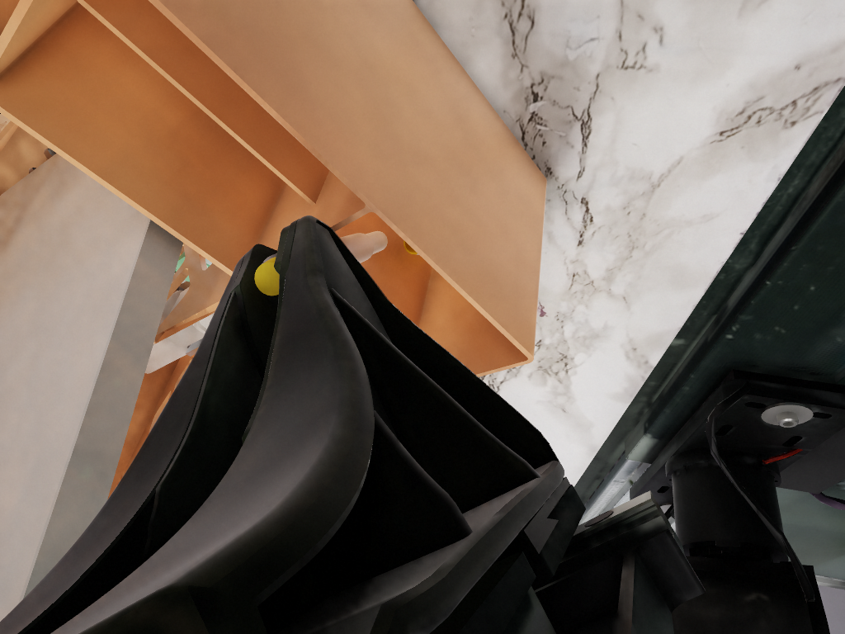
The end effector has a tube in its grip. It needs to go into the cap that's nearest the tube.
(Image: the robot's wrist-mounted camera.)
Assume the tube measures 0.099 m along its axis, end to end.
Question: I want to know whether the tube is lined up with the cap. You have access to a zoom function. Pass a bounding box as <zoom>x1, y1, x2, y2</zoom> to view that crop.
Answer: <zoom>300, 150, 470, 320</zoom>
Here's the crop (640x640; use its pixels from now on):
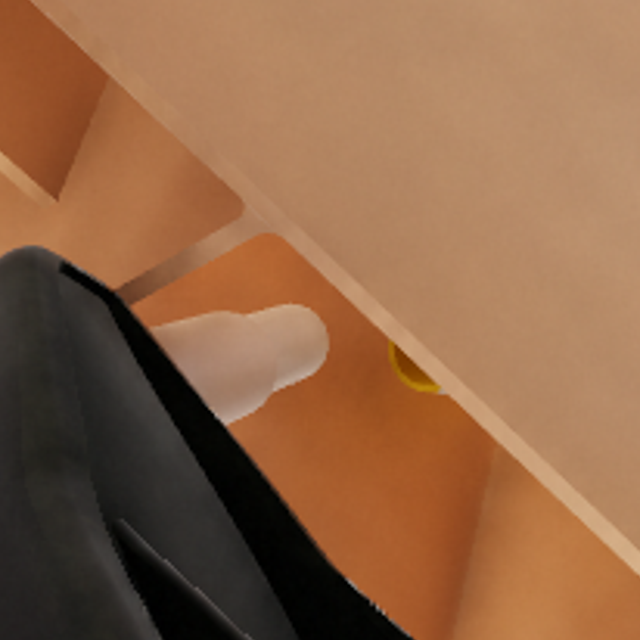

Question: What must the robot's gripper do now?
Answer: Tilt the tube's back end 5 degrees toward the top of the picture and 16 degrees to the far side, pivoting on its leading end. Move the tube 0.5 mm toward the bottom of the picture and 3.3 mm to the near side. Then slide it straight in.
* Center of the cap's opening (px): [427, 347]
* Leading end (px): [291, 341]
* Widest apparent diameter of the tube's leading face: 76 px
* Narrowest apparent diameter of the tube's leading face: 72 px
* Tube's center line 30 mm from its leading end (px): [213, 369]
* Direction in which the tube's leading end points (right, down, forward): [0.15, -0.21, 0.97]
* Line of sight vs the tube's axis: 14 degrees
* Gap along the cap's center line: 25.1 mm
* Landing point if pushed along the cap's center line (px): [401, 342]
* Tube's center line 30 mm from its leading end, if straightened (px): [126, 340]
